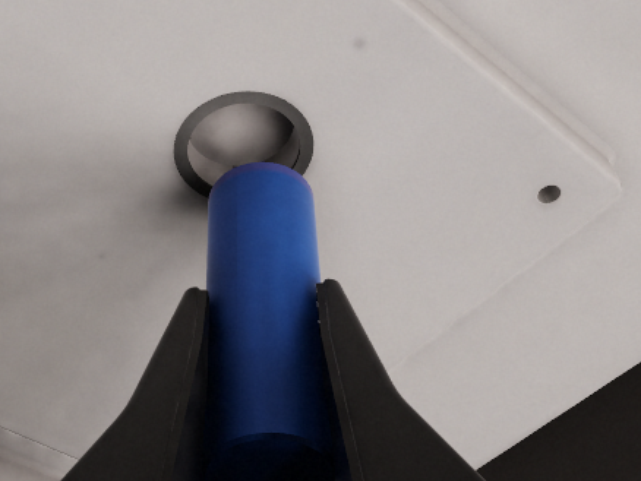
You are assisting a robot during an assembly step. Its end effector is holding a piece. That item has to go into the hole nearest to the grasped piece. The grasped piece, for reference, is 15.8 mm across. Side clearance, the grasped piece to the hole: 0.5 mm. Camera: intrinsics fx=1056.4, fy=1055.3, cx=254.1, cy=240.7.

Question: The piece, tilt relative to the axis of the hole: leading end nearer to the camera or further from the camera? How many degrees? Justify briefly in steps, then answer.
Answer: Leading end at (261, 201)
30 mm back along its center line: (265, 352)
If it were straight, that would be at (282, 348)
The difference has a component of 1.7 px further from the camera
At about 5.2 px/mm, that's 1.7 / 5.2 = 0.3 mm
Its rear end leans asin(0.3 / 30) = 1° that way, so its leading end points nearer to the camera
So: nearer, 1 deg

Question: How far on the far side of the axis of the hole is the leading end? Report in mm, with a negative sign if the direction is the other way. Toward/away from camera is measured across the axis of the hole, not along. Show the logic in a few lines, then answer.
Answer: Leading end at (261, 201), hole at (244, 150)
Gap along the axis ≈ 6.2 mm
Pushed straight in, it lands at (257, 175)
Its miss has a component of 26.7 px further from the camera
Scale that way ≈ 5.17 px/mm
Offset = 26.7 / 5.17 = 5.2 mm
So: 5.2
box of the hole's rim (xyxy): [187, 103, 299, 194]
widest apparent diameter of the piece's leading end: 105 px
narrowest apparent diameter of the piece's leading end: 79 px
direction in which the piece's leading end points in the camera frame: [-0.01, -0.68, 0.73]
